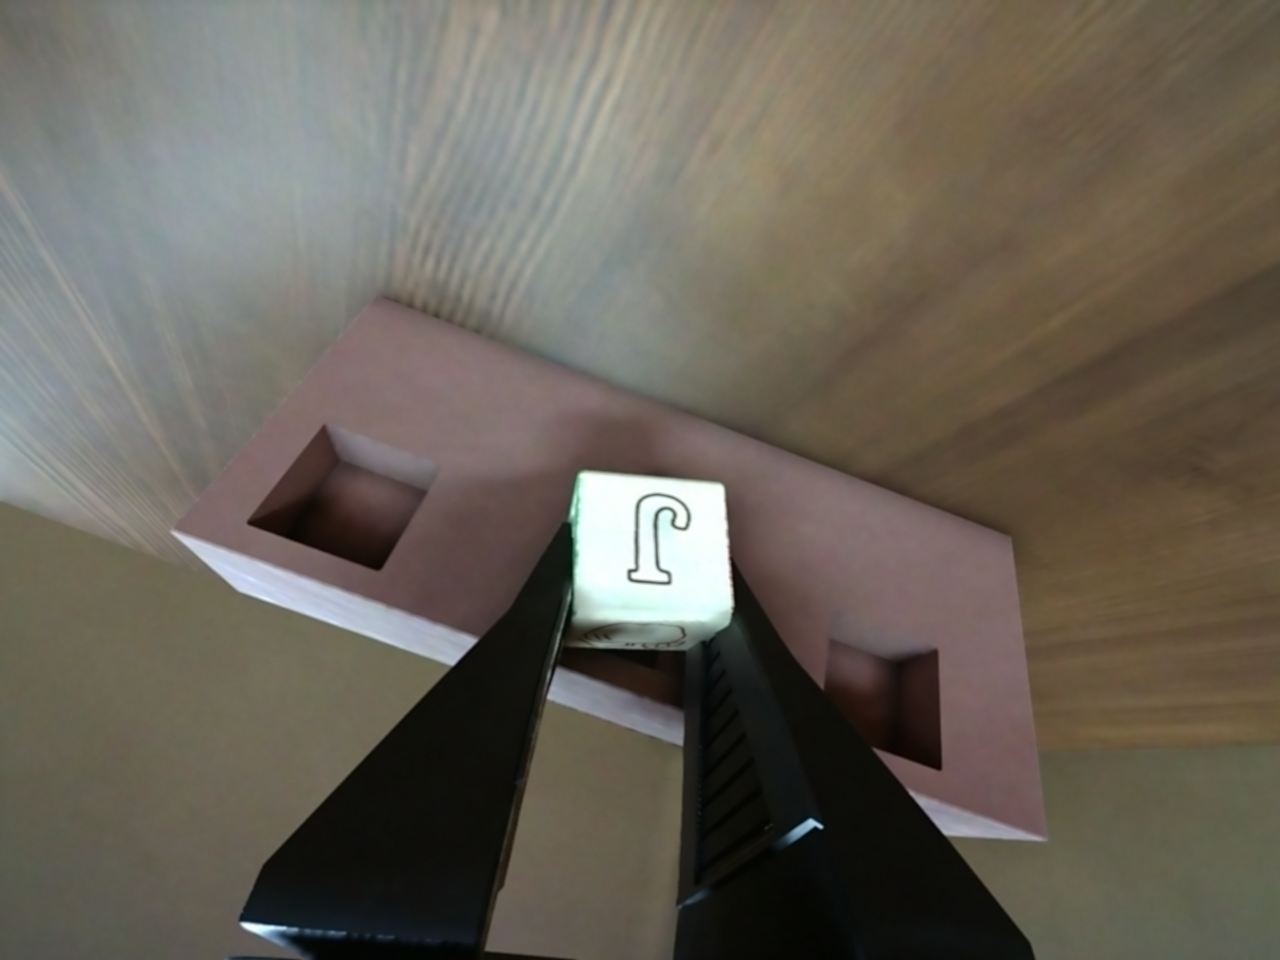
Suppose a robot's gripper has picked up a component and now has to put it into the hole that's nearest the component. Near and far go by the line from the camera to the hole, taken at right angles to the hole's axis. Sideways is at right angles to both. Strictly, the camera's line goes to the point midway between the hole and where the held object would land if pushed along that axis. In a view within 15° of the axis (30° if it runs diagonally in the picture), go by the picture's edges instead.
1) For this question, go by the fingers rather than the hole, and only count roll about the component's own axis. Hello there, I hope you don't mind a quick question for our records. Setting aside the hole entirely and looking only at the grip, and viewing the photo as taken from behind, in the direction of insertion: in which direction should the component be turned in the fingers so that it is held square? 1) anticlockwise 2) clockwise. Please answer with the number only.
2
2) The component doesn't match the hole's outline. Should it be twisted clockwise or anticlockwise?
clockwise
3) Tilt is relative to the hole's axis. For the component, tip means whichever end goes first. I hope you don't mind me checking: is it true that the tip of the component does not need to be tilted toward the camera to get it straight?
No
